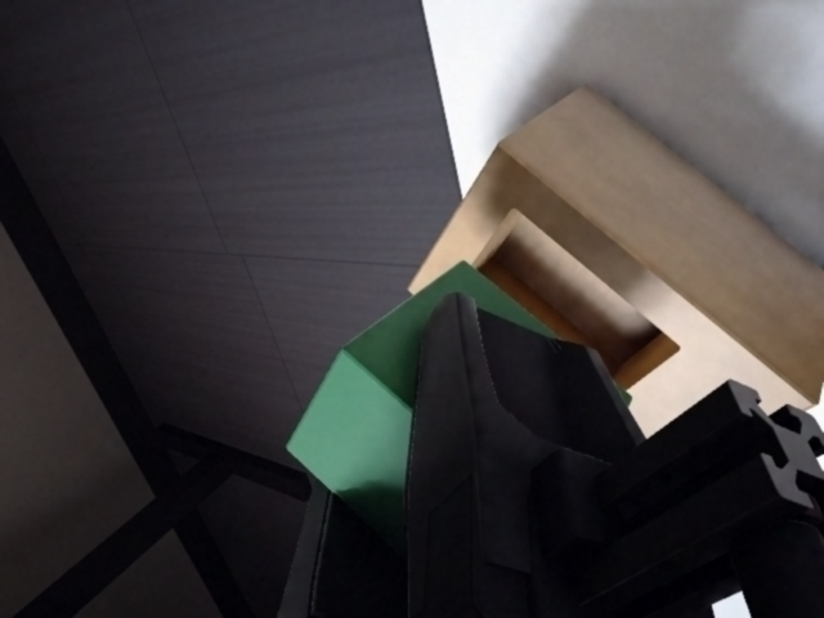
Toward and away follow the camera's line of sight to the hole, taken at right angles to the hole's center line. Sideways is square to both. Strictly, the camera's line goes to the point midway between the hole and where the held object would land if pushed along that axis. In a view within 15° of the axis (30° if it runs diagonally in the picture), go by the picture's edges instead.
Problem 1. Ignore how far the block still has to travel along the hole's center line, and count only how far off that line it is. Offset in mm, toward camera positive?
4.5 mm

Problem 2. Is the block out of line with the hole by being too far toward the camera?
Yes

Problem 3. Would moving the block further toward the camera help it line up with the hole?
No

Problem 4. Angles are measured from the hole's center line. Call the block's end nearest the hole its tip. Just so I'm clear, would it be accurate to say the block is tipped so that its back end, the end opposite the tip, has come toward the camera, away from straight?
Yes

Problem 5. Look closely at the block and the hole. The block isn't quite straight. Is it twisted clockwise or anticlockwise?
anticlockwise
